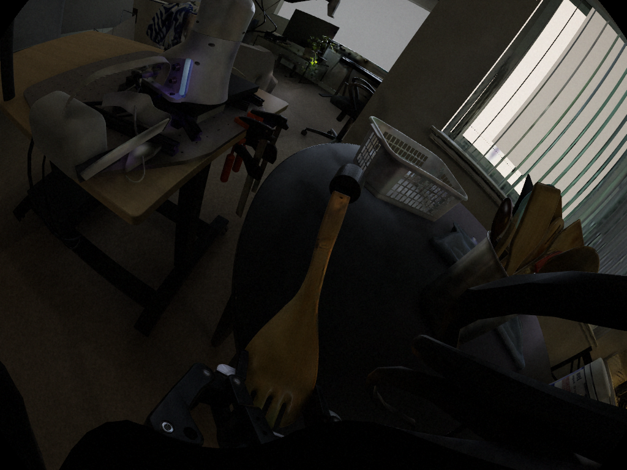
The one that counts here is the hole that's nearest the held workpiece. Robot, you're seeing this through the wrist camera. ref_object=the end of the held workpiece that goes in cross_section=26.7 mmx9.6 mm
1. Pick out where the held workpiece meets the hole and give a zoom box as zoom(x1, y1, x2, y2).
zoom(290, 140, 390, 240)
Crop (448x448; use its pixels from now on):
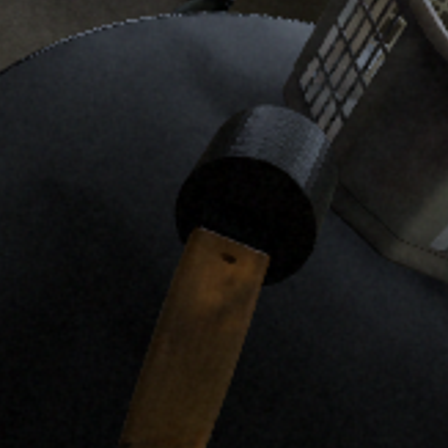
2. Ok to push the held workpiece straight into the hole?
Not yet. Swing the held workpiece's tail end 4.5 deg to the left, pivoting on its leading end. Move the held workpiece 1 mm to the right and 9 mm nearer to the camera. Then guide it straight in.
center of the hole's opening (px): (244, 223)
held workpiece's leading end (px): (229, 248)
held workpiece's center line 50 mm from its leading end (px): (200, 334)
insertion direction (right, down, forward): [0.32, -0.58, 0.75]
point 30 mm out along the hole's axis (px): (222, 267)
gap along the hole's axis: 3 mm
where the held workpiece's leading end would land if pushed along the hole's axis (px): (231, 243)
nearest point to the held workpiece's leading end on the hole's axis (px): (242, 228)
